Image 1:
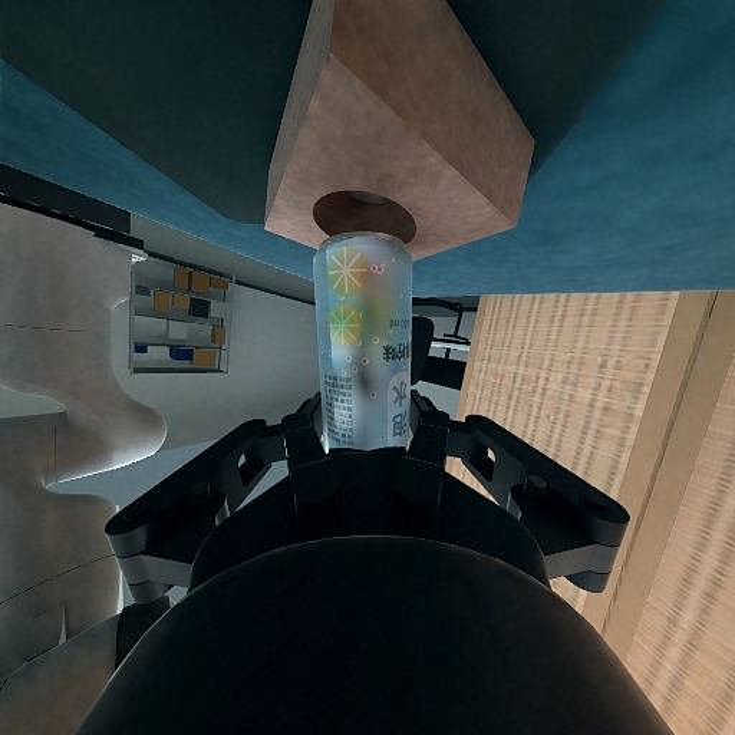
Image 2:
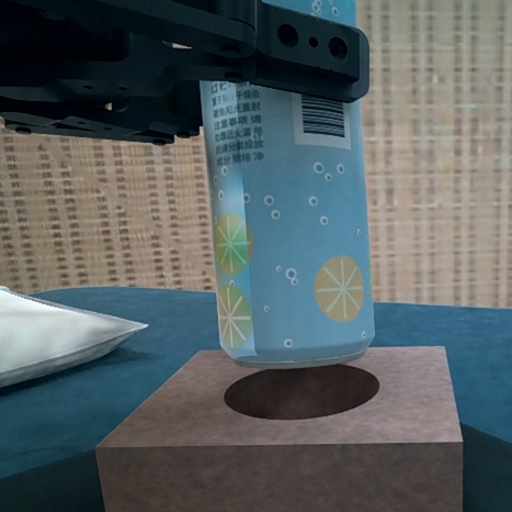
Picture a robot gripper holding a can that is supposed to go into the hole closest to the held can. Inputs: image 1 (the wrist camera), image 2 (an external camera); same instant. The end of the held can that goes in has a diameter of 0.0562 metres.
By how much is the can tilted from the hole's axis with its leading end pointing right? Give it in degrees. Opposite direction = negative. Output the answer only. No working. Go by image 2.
-1
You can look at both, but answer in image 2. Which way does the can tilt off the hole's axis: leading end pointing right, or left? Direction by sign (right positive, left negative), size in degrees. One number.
-1
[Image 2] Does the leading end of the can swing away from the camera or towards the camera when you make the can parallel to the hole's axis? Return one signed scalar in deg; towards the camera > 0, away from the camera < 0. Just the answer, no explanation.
-10
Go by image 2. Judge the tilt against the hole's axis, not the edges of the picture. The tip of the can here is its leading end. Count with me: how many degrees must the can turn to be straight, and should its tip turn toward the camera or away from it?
10 degrees, away from the camera.
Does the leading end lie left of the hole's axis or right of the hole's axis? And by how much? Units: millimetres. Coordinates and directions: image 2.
left, 0.3 mm
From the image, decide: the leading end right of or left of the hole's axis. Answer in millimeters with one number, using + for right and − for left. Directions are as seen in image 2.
-0.3
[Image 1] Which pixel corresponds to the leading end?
(362, 249)
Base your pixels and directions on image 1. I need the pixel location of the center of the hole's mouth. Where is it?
(364, 227)
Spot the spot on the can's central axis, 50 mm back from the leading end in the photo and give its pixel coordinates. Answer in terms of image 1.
(363, 338)
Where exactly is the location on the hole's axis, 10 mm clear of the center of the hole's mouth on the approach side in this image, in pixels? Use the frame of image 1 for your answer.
(362, 246)
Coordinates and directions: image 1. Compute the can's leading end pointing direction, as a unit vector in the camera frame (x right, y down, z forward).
[-0.01, -0.98, -0.19]
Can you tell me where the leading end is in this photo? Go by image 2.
(300, 358)
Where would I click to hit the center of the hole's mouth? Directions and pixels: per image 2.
(303, 388)
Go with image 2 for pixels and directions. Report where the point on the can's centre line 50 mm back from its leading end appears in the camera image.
(292, 222)
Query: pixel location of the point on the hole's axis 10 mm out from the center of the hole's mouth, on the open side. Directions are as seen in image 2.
(301, 362)
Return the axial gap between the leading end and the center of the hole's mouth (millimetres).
11.7 mm
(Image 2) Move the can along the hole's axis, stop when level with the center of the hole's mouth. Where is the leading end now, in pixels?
(302, 387)
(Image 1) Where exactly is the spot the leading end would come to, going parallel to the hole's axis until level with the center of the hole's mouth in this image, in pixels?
(365, 227)
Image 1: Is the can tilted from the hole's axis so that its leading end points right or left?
left
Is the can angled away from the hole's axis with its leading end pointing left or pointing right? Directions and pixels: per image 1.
left
